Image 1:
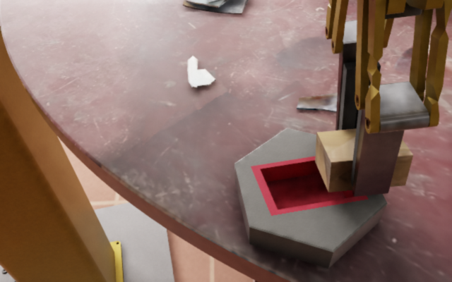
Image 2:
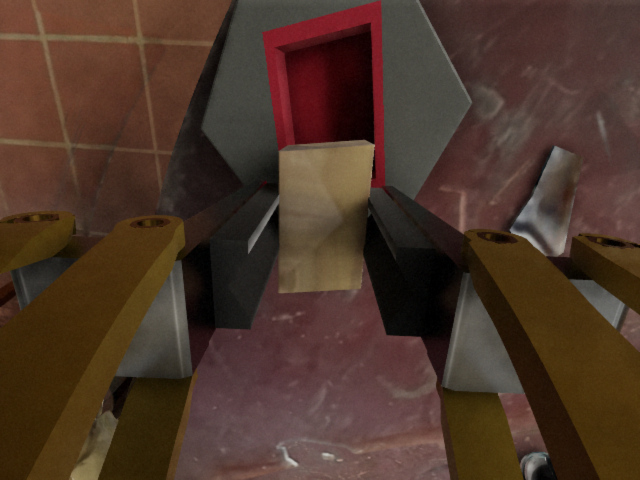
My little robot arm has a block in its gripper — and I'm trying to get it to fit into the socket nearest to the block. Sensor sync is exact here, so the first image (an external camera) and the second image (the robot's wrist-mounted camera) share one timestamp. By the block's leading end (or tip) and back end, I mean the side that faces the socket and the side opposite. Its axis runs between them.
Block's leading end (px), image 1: [358, 173]
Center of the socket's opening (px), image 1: [307, 182]
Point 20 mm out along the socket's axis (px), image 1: [310, 164]
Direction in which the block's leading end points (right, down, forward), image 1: [0.10, 0.74, 0.66]
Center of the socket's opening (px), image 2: [327, 116]
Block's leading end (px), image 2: [323, 204]
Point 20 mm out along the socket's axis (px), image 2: [321, 119]
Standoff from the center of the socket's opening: 7 mm
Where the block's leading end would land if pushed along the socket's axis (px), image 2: [324, 200]
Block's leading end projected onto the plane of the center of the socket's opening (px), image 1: [356, 179]

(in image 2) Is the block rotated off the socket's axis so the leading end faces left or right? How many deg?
6.5° left

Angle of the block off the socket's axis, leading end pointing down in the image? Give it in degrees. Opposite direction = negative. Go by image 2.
3.2

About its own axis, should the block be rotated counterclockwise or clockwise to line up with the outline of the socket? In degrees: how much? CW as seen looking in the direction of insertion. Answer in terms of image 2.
7.7° counterclockwise

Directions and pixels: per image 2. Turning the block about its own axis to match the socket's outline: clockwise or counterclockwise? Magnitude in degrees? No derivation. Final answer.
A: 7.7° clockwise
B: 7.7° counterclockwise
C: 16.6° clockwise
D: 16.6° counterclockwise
B

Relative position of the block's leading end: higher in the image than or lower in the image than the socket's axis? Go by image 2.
Lower

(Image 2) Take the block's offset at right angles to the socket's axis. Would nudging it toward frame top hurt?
No

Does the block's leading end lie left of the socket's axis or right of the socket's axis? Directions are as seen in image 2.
Left
